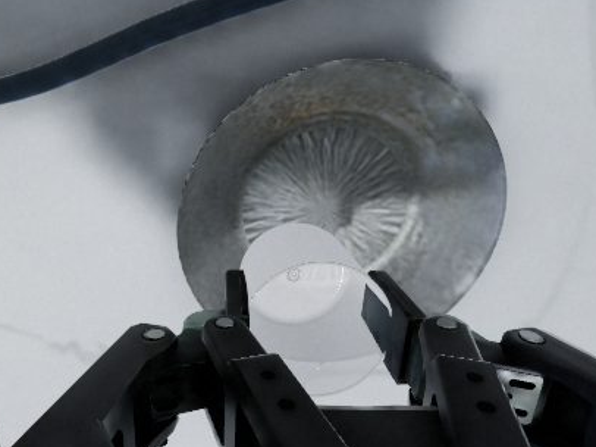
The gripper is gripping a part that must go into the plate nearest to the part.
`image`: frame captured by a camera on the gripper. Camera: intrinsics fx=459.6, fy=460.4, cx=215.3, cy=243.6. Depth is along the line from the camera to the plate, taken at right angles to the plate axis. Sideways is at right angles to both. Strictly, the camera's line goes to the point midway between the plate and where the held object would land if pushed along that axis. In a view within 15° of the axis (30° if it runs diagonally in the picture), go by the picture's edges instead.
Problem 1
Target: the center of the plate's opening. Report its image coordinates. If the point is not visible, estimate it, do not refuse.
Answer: (340, 234)
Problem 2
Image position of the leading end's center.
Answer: (293, 274)
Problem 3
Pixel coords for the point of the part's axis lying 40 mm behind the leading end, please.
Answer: (311, 320)
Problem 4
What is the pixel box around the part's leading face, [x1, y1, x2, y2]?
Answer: [240, 222, 347, 321]
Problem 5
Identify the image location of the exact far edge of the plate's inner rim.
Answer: (392, 345)
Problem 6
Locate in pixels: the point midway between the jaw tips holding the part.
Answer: (302, 293)
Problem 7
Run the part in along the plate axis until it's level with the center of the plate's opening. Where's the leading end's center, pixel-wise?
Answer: (291, 267)
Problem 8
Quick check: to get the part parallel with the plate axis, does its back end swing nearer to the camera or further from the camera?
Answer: further
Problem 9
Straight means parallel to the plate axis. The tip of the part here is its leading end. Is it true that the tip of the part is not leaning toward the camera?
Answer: Yes
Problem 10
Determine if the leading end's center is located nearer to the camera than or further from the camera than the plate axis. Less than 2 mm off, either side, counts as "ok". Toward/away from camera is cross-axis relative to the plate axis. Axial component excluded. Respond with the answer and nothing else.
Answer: further
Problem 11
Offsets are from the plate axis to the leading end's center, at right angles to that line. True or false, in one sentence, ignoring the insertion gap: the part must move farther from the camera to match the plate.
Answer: False, it must not move farther from the camera.
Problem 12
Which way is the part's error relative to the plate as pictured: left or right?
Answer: Left
